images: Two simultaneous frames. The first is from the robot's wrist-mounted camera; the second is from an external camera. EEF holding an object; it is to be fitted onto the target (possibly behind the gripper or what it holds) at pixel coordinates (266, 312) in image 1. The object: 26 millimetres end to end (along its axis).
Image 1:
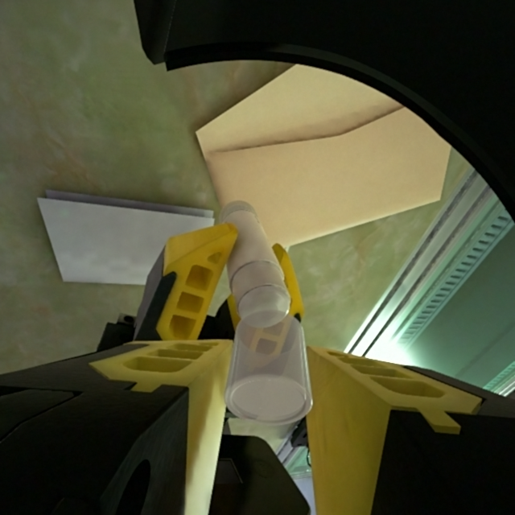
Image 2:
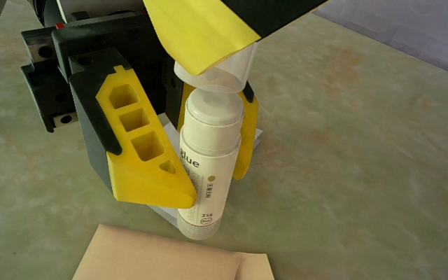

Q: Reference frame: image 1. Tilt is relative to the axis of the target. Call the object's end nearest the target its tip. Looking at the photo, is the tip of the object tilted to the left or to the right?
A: To the right.
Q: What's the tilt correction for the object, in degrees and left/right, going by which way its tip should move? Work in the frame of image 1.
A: 15° left
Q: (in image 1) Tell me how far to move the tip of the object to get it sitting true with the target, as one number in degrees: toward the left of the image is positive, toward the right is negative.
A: 15°
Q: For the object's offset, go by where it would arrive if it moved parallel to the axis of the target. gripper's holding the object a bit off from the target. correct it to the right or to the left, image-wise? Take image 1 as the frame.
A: to the right
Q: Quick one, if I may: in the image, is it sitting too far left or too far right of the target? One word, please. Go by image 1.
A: left
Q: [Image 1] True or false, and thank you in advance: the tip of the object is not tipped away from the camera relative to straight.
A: False
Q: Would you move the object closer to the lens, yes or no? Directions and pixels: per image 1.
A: Yes
